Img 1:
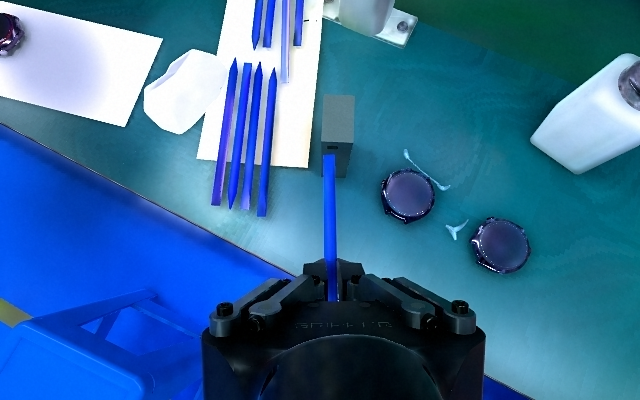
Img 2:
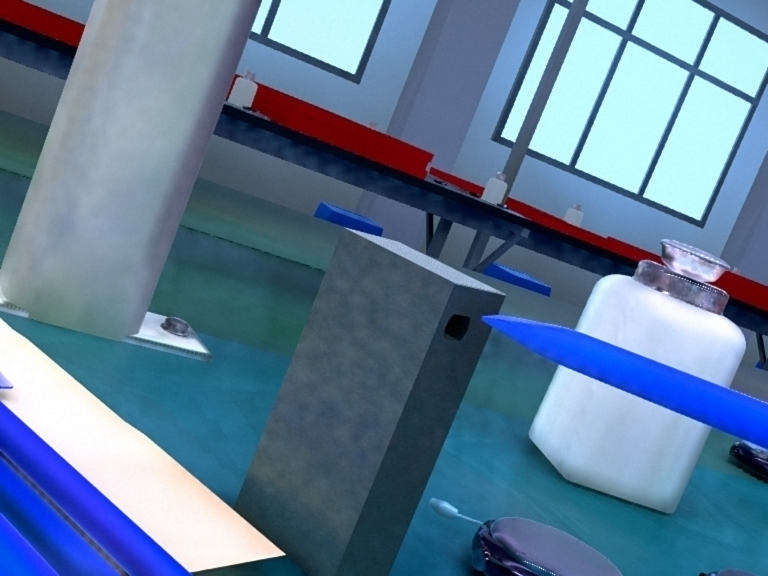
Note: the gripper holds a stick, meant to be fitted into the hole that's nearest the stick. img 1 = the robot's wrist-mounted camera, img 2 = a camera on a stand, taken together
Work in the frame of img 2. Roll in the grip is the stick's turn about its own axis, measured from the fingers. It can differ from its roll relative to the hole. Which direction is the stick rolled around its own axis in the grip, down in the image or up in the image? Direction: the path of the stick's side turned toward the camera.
Down
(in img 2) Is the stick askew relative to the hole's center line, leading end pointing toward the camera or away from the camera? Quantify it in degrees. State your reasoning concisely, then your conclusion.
Leading end at x=489, y=316
50 mm back along its center line: x=692, y=397
If it were straight, that would be at x=680, y=414
The difference has a component of 3.6 px away from the camera
At about 1.81 px/mm, that's 3.6 / 1.81 = 2.0 mm
Its tail end leans asin(2.0 / 50) = 2° that way, so its leading end points toward the camera
Answer: Toward, 2 degrees
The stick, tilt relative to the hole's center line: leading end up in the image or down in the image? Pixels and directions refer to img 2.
Down
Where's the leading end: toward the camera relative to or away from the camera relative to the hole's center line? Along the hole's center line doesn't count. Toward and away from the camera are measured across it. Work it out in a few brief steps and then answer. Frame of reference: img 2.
Img 2: leading end at x=489, y=316, hole at x=456, y=327
Img 1: leading end at x=329, y=154, hole at x=331, y=147
Let g be the gap along the axis, d the offset away from img 2's camera, and s the offset downward in img 2
s ≈ -5.8 mm
In img 2 it looks 5.5 mm out along the axis: 0.84 g + 0.54 d + 0.01 s = 5.5
In img 1 it looks -1.8 mm across the axis (right is positive): 0.98 d - 0.18 s = -1.8
Solving: g = 8.5 mm, d = -2.9 mm
Answer: Toward
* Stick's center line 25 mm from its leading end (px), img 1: x=329, y=187
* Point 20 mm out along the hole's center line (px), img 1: x=330, y=173
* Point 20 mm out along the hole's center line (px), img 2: x=523, y=363
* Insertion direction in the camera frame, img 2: [-0.70, -0.37, 0.61]
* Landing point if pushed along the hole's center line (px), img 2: x=462, y=302
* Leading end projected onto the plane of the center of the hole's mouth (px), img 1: x=329, y=144
